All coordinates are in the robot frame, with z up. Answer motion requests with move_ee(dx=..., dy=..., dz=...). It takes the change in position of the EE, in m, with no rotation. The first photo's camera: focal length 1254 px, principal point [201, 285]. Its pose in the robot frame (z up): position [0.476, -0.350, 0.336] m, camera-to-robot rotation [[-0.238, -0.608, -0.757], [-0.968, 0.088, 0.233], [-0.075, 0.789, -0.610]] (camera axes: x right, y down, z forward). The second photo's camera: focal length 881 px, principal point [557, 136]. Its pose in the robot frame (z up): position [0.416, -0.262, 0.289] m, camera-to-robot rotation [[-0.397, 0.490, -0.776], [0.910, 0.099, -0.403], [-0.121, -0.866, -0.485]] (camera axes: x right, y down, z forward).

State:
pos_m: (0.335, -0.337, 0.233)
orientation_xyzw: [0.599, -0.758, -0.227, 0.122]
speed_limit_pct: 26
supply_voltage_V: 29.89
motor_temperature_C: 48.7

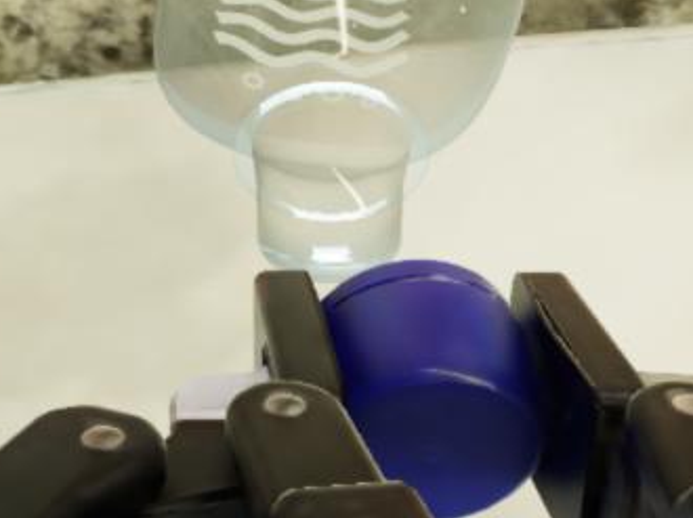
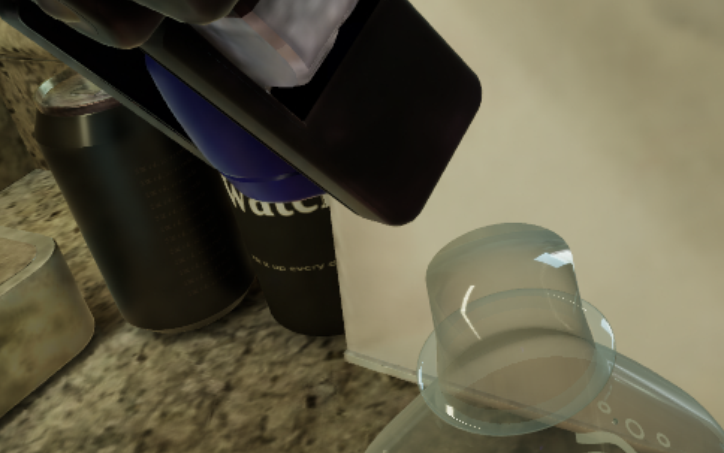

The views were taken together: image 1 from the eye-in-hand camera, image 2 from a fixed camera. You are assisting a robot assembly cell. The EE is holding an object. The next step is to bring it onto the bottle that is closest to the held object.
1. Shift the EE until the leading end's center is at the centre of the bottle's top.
move_ee(dx=-0.013, dy=0.013, dz=-0.030)
